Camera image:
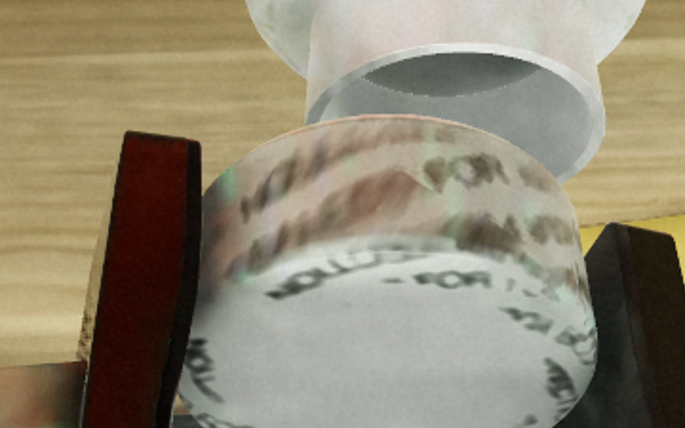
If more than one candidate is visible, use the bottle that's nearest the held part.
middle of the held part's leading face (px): (385, 238)
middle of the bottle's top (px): (455, 137)
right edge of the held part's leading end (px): (576, 229)
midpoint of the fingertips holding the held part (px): (382, 222)
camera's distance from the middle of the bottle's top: 14.5 cm
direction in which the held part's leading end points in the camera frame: [-0.06, -0.76, 0.65]
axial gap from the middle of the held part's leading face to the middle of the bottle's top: 10.5 mm
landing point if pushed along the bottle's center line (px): (383, 151)
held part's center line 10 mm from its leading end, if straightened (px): (387, 327)

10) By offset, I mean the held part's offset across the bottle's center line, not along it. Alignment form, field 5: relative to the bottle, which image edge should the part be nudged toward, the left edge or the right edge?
Right edge

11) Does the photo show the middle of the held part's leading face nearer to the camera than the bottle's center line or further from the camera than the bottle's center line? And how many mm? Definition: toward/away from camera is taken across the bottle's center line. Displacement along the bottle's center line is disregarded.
2.1 mm further

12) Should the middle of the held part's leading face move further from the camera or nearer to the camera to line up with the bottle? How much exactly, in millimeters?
2.1 mm nearer

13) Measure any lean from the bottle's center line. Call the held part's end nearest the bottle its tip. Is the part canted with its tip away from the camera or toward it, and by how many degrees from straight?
Tip away from the camera, 9°
